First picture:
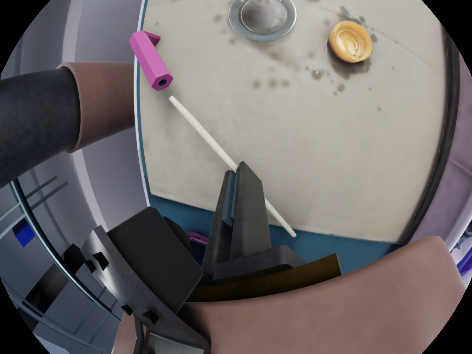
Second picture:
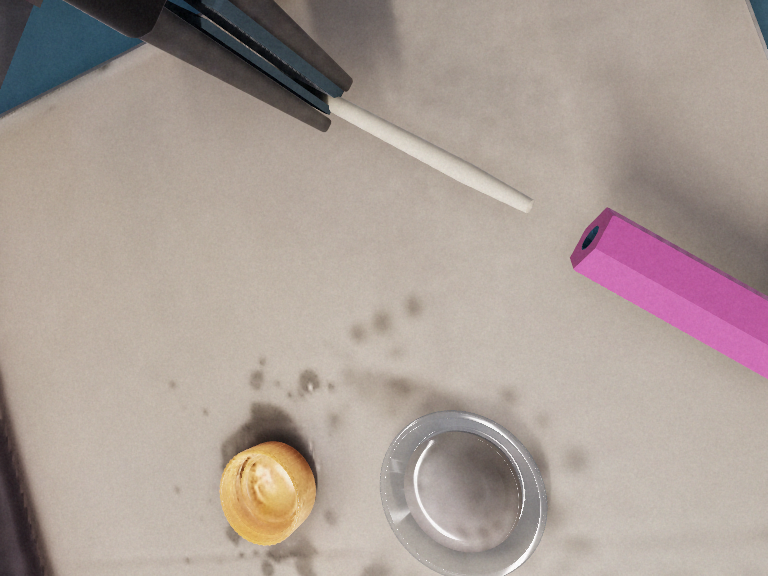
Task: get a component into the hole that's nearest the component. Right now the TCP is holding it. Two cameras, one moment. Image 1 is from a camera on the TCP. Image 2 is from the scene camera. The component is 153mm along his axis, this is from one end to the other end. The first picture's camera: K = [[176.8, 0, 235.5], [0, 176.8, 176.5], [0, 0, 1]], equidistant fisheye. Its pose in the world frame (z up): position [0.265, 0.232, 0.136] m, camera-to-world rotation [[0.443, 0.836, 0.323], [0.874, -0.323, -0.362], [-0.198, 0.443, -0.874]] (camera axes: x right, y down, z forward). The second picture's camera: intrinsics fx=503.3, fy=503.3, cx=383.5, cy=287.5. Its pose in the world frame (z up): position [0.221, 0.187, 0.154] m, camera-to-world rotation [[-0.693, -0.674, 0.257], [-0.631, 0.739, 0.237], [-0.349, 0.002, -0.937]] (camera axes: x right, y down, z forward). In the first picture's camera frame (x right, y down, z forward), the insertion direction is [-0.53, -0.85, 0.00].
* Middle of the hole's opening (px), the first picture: x=162, y=82
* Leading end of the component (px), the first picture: x=170, y=96
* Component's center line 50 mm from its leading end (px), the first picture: x=222, y=155
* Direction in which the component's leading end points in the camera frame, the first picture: [-0.62, -0.68, -0.40]
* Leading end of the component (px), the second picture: x=531, y=207
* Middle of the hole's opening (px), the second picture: x=590, y=237
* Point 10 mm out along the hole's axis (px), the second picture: x=549, y=215
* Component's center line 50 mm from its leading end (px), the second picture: x=367, y=121
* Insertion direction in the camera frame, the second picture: [0.87, 0.50, -0.03]
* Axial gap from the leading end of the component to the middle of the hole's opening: 1.4 cm
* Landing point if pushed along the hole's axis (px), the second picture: x=590, y=240
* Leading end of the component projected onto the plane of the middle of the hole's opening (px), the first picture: x=161, y=81
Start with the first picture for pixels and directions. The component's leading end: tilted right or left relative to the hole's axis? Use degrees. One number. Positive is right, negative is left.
-12
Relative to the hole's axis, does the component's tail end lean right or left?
Right
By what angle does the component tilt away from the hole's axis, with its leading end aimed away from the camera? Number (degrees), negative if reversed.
-23
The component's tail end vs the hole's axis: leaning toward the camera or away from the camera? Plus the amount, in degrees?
Away, 23 deg
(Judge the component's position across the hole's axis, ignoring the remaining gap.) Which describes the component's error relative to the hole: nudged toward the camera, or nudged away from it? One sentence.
It's nudged toward the camera.
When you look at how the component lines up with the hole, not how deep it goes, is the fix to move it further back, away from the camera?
Yes
